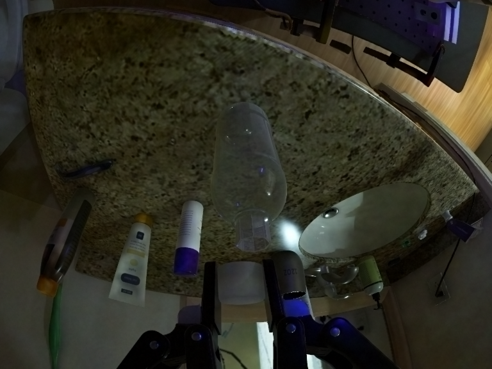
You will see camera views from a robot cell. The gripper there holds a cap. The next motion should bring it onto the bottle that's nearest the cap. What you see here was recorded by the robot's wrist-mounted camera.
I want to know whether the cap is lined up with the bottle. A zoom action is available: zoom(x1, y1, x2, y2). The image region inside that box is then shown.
zoom(190, 210, 300, 320)
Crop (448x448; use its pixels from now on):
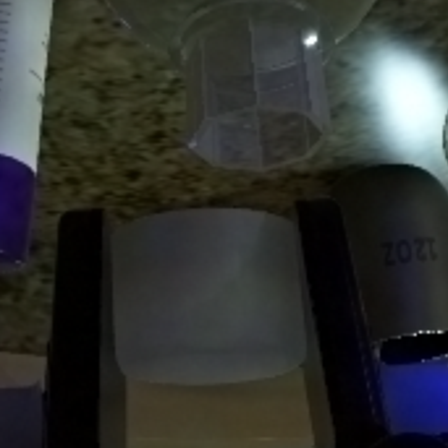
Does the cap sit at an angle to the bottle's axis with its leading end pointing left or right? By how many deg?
0°
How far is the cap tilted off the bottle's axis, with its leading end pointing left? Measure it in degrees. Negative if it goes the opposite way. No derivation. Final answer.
0
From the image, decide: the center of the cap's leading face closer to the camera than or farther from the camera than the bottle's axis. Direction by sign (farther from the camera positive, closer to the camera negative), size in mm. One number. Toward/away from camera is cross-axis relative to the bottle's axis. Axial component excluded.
-2.7
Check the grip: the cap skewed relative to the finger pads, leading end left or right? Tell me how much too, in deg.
1° right
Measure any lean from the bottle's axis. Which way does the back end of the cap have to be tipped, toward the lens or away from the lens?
Toward the lens
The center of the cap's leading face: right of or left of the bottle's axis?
left
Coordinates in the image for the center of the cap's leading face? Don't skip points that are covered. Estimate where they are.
[204, 242]
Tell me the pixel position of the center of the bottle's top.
[260, 140]
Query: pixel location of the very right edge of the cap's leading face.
[301, 235]
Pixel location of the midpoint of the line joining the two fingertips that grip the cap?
[202, 240]
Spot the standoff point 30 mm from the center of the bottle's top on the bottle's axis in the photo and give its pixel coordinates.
[278, 320]
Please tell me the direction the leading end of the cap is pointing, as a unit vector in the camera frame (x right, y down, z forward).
[-0.06, -0.73, 0.68]
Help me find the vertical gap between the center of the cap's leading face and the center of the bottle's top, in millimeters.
17.9
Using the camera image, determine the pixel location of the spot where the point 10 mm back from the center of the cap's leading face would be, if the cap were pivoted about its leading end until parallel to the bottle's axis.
[208, 306]
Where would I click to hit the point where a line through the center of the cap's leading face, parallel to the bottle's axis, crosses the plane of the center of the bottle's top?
[199, 136]
